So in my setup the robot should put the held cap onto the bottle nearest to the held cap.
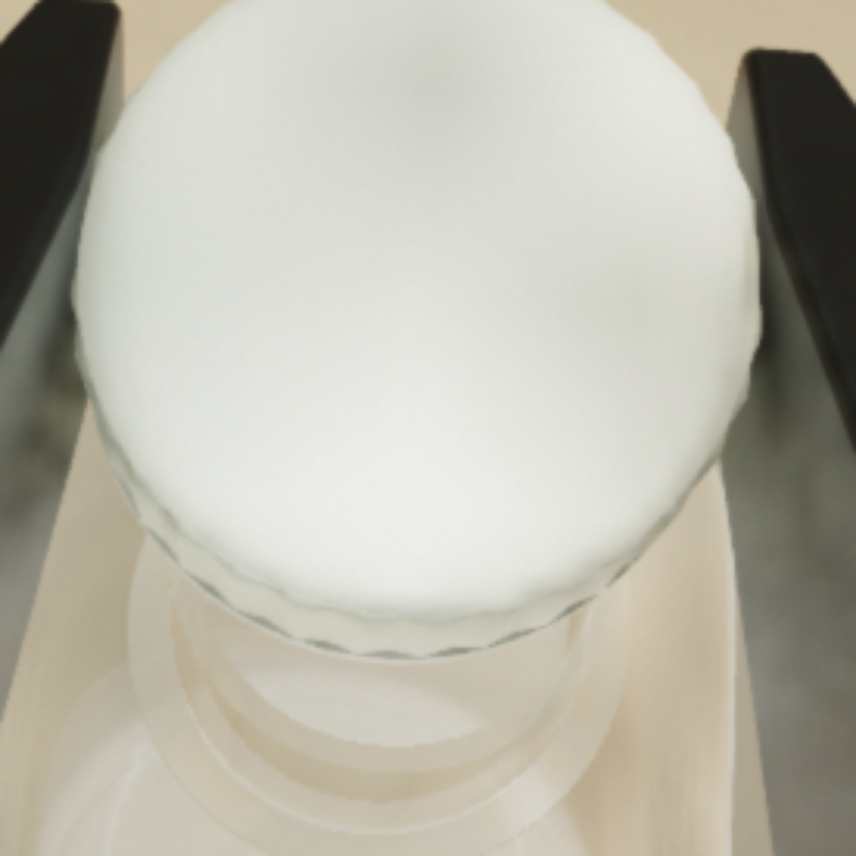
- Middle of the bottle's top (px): [398, 541]
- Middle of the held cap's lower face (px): [407, 347]
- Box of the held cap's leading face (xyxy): [91, 48, 716, 664]
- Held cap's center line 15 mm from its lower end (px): [419, 288]
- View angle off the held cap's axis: 11.0 deg
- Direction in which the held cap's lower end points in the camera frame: [-0.13, 0.28, 0.95]

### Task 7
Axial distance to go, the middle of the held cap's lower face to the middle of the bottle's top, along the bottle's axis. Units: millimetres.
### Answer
Unclear when looking along the axis: about 0 to 18 mm. A side view would settle it.
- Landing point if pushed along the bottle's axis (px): [395, 410]
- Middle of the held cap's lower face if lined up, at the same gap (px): [411, 486]

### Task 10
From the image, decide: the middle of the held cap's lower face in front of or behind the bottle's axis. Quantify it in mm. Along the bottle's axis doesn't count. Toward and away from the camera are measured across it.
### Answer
Behind, 7.2 mm

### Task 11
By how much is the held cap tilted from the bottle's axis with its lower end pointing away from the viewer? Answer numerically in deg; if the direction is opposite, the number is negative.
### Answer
6.6

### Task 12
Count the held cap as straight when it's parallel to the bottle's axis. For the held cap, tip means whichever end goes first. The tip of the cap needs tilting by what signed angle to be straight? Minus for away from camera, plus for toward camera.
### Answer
+6.6°
